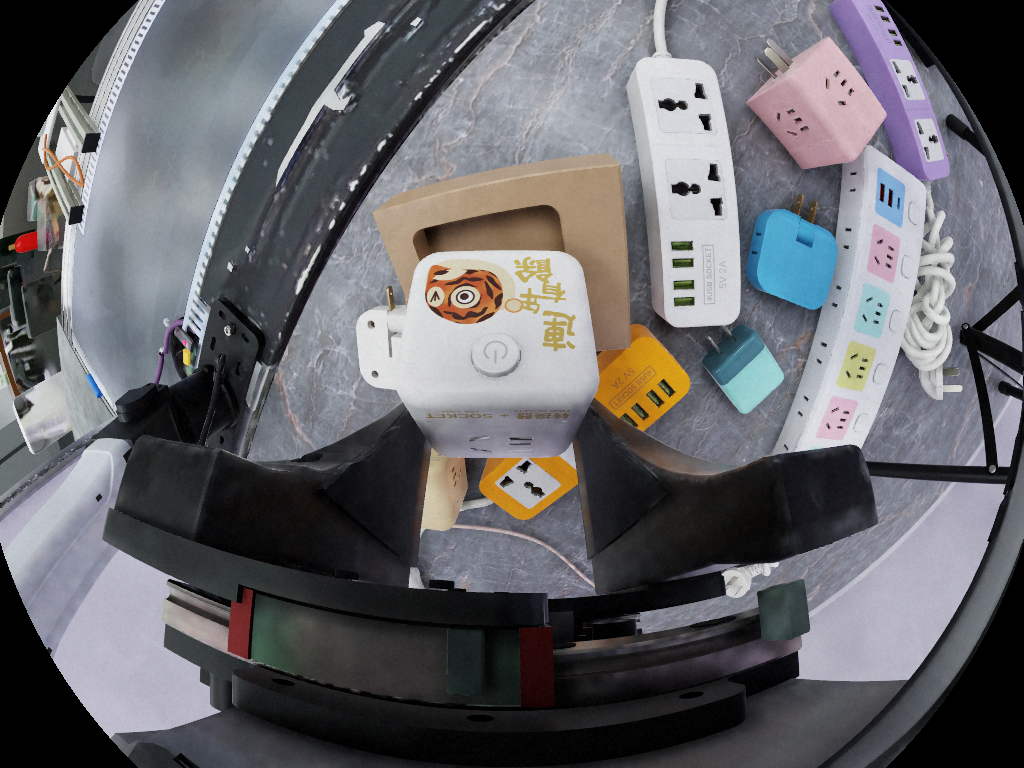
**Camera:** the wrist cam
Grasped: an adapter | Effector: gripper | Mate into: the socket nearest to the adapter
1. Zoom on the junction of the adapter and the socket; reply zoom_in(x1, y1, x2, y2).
zoom_in(290, 110, 650, 470)
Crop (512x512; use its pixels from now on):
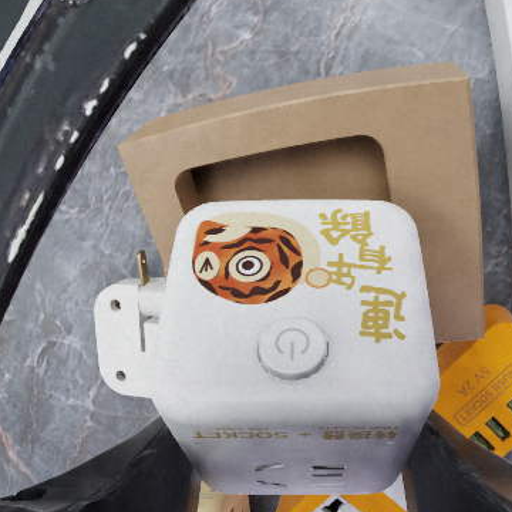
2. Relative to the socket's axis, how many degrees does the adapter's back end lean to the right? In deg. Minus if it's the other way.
9
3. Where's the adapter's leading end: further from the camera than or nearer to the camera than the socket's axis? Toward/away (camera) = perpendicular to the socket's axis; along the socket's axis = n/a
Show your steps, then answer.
Leading end at (298,267), socket at (294,245)
Gap along the axis ≈ 15.0 mm
Pushed straight in, it lands at (304,242)
Its miss has a component of 4.4 px nearer to the camera
Scale that way ≈ 2.85 px/mm
Offset = 4.4 / 2.85 = 1.5 mm
=> Nearer
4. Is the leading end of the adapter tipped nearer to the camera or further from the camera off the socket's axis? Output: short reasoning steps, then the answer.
If it were straight, the adapter would be seen about 31° from end-on
It's seen about 50° from end-on
Its back end leans 50 - 31 = 19° further from the camera, so its leading end points nearer to the camera
=> Nearer
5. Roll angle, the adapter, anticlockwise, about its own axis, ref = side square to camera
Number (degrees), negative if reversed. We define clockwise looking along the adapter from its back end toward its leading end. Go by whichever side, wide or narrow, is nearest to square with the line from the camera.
2
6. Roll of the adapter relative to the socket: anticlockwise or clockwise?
Clockwise
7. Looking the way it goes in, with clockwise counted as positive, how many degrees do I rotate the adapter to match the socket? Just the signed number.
-13
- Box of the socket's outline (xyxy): [169, 131, 407, 336]
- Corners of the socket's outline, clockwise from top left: (169,173), (380,131), (407,315), (230,336)
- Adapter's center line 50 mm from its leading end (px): (296,434)
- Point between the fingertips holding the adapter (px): (298,387)
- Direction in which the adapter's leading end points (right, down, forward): [-0.01, -0.89, 0.45]
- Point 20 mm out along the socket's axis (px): (286,279)
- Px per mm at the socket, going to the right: 3.3
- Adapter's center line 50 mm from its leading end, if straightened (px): (272,391)
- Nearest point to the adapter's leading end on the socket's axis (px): (288,270)
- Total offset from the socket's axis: 3.0 mm
